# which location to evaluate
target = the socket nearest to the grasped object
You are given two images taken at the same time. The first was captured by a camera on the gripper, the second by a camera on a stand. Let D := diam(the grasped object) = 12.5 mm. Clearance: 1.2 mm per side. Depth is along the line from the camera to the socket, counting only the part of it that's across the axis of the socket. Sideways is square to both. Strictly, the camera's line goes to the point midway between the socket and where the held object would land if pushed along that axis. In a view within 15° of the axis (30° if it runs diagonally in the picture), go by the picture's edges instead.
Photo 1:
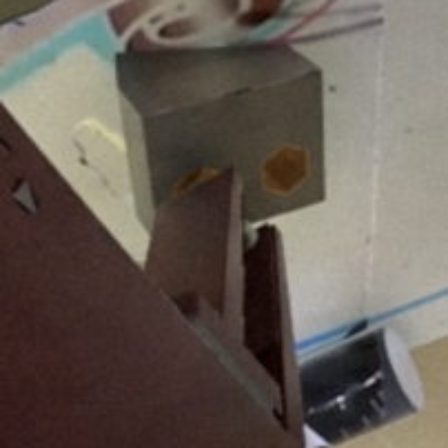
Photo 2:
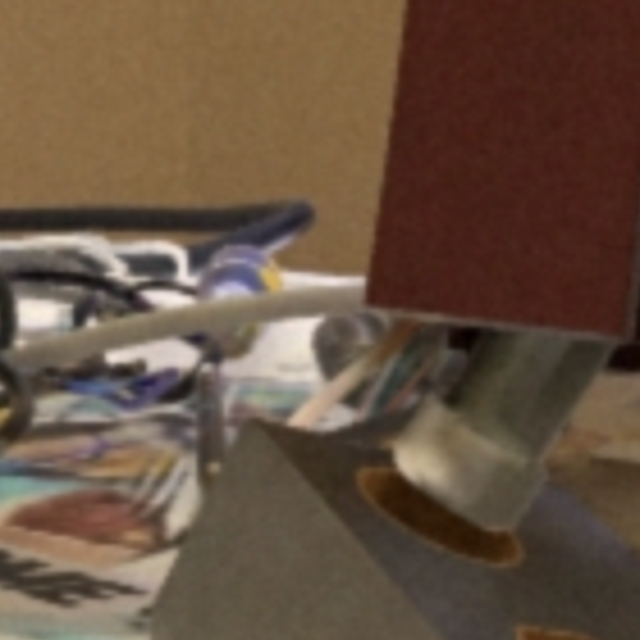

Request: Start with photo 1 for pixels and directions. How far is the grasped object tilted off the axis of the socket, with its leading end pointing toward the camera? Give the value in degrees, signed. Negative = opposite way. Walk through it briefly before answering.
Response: If it were straight, the grasped object would be seen about 37° from end-on
It's seen about 27° from end-on
Its tail end leans 37 - 27 = 10° toward the camera, so its leading end points away from the camera
=> -10
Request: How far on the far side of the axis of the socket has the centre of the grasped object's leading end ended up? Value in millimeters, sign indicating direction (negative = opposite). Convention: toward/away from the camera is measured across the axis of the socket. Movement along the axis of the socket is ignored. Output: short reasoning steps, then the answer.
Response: Photo 1: leading end at [204, 199], socket at [200, 194]
Photo 2: leading end at [448, 497], socket at [440, 515]
Let g be the gap along the axis, d the offset away from photo 1's camera, and s the offset to the right in photo 1
s ≈ 0.0 mm
In photo 1 it looks 1.5 mm out along the axis: 0.6 g + 0.8 d = 1.5
In photo 2 it looks 1.7 mm out along the axis: 0.96 g - 0.28 d - 0.1 s = 1.7
Solving: g = 1.9 mm, d = 0.4 mm
=> 0.4
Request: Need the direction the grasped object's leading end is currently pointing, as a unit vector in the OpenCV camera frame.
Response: [-0.31, -0.27, 0.91]
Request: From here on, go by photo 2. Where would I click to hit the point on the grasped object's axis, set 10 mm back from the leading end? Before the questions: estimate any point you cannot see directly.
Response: [513, 398]
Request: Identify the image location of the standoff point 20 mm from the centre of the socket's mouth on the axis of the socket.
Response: [545, 306]
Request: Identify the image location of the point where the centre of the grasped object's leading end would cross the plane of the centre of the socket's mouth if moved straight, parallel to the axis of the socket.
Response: [438, 515]
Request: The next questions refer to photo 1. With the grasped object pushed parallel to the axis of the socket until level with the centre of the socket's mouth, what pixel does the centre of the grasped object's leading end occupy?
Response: [201, 196]
